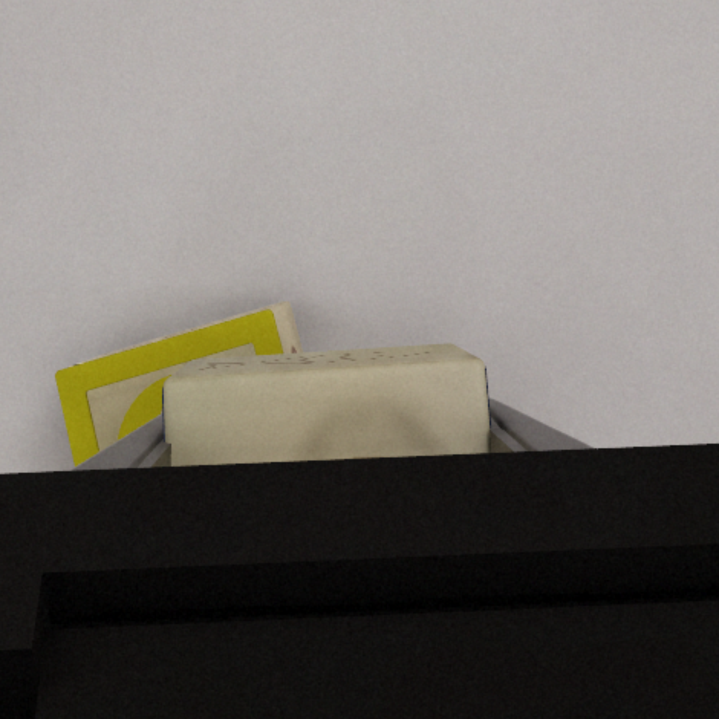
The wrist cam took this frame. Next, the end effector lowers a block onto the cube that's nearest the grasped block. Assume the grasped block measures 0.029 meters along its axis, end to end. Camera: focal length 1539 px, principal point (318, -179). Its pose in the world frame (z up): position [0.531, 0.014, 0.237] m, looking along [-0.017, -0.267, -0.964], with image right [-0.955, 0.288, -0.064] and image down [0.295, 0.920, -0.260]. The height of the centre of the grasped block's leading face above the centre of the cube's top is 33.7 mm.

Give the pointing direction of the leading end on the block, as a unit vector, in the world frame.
[0.07, 0.00, -1.00]
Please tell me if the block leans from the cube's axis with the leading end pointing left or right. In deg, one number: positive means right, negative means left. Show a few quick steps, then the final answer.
Leading end at (330, 497)
10 mm back along its center line: (331, 512)
If it were straight, that would be at (325, 514)
The difference has a component of 6.7 px right
At about 10.17 px/mm, that's 6.7 / 10.17 = 0.7 mm
Its tail end leans asin(0.7 / 10) = 4° that way, so its leading end points left
=> -4
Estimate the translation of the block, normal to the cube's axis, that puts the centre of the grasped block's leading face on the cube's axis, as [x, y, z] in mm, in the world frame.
[18.9, -5.1, 0.0]
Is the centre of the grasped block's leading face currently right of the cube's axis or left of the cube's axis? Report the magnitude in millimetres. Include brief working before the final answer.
Leading end at (330, 497), cube at (190, 457)
Gap along the axis ≈ 33.7 mm
Pushed straight on, it lands at (345, 453)
Its miss has a component of 155.2 px right
Scale that way ≈ 7.91 px/mm
Offset = 155.2 / 7.91 = 19.6 mm
=> 19.6 mm right
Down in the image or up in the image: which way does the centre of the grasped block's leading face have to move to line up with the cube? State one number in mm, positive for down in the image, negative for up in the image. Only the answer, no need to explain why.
0.6
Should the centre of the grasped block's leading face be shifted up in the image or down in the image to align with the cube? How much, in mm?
0.6 mm down
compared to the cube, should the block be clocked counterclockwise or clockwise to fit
counterclockwise
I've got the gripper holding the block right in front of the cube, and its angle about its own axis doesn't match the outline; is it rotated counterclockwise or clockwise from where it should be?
It's rotated 12° clockwise from where it should be.
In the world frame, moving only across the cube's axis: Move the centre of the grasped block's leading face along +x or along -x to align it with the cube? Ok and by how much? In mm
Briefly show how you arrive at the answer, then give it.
Move right ≈ -19.6 mm, along [-0.96, 0.29, 0.00]
Move down in the image ≈ 0.6 mm, along [0.29, 0.96, 0.00]
x: -19.6 × -0.96 + 0.6 × 0.29 = 19.0 mm
=> 19.0 mm +x
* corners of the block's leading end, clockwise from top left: (186, 359), (457, 342), (481, 641), (197, 660)
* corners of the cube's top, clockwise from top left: (52, 371), (271, 307), (333, 546), (105, 613)
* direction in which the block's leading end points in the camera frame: [0.00, 0.28, 0.96]
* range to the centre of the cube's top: 21.1 cm
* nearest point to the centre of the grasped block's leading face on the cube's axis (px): (144, 501)
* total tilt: 4 degrees
